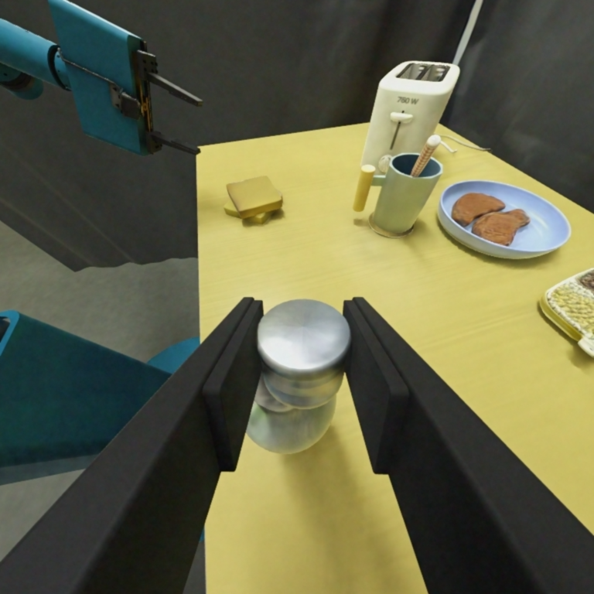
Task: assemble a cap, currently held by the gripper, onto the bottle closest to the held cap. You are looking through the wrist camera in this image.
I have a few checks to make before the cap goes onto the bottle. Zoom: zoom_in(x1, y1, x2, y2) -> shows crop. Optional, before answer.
zoom_in(220, 260, 410, 450)
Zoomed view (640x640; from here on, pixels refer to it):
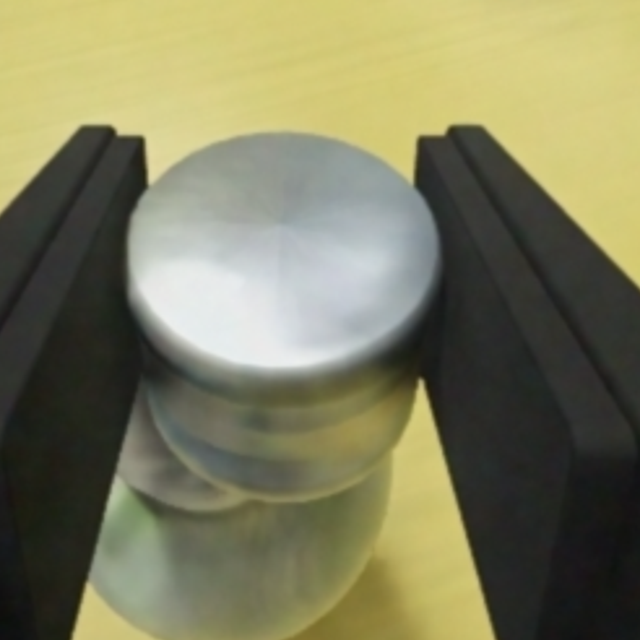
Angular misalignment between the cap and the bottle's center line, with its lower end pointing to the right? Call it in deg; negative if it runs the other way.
0
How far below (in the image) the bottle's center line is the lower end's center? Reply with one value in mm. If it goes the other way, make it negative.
1
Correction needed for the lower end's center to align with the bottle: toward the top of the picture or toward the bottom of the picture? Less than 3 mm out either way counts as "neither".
neither
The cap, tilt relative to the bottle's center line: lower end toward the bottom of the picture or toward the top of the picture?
down
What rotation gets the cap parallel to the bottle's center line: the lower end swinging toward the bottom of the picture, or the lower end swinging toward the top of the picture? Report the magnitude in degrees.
20 degrees up
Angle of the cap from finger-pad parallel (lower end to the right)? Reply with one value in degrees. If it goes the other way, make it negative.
0
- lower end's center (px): [280, 368]
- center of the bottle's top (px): [191, 371]
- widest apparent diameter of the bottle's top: 240 px
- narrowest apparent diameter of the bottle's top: 222 px
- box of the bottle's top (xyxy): [78, 264, 303, 498]
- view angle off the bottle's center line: 14 degrees
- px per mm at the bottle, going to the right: 8.3
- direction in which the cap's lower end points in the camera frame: [0.02, 0.79, 0.61]
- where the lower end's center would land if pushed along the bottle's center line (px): [280, 383]
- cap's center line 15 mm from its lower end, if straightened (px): [281, 329]
